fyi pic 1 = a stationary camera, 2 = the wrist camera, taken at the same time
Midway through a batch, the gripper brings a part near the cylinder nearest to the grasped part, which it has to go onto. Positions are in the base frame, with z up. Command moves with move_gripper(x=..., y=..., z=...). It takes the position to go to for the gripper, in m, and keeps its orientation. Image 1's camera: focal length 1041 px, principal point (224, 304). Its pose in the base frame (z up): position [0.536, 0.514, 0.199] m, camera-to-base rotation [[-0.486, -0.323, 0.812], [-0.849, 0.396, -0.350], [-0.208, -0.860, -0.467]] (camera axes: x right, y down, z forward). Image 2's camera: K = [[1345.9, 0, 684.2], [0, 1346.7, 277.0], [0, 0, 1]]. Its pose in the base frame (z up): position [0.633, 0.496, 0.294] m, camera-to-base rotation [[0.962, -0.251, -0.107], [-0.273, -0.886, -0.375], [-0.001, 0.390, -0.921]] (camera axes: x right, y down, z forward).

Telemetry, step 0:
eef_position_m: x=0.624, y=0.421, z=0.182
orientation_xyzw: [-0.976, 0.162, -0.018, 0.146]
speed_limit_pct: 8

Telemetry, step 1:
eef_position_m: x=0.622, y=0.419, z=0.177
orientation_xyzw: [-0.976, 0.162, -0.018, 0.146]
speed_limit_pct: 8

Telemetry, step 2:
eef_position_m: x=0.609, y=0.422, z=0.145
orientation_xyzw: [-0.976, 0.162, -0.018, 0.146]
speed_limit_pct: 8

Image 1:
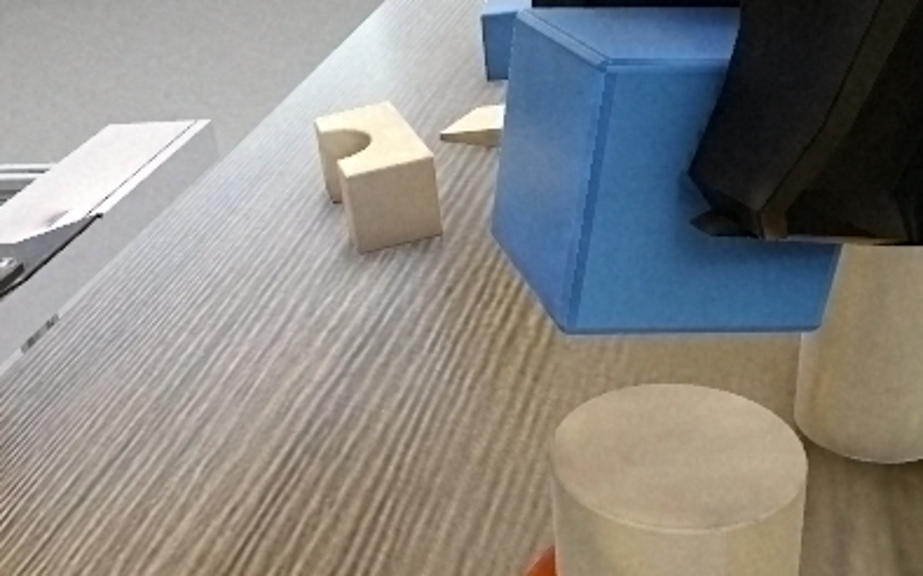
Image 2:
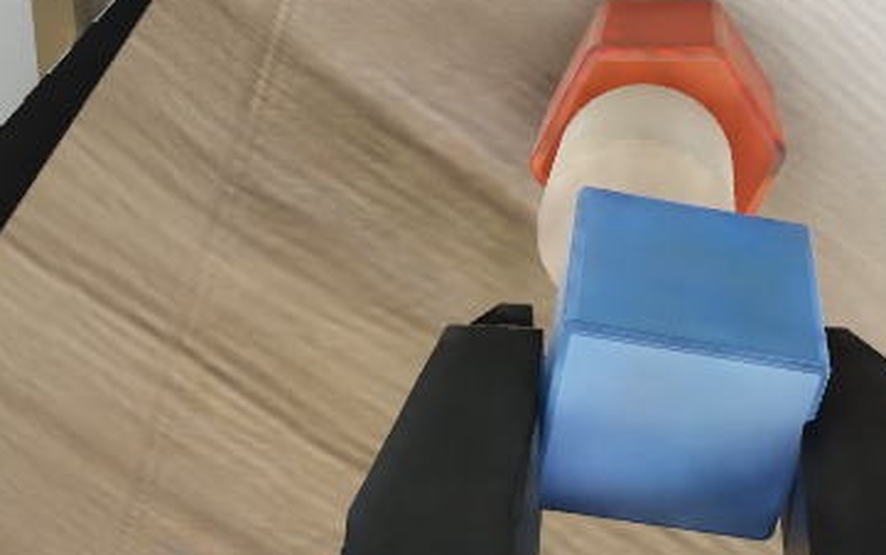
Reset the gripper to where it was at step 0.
move_gripper(x=0.624, y=0.421, z=0.182)

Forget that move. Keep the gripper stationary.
move_gripper(x=0.609, y=0.422, z=0.145)

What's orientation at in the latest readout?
[-0.976, 0.162, -0.018, 0.146]
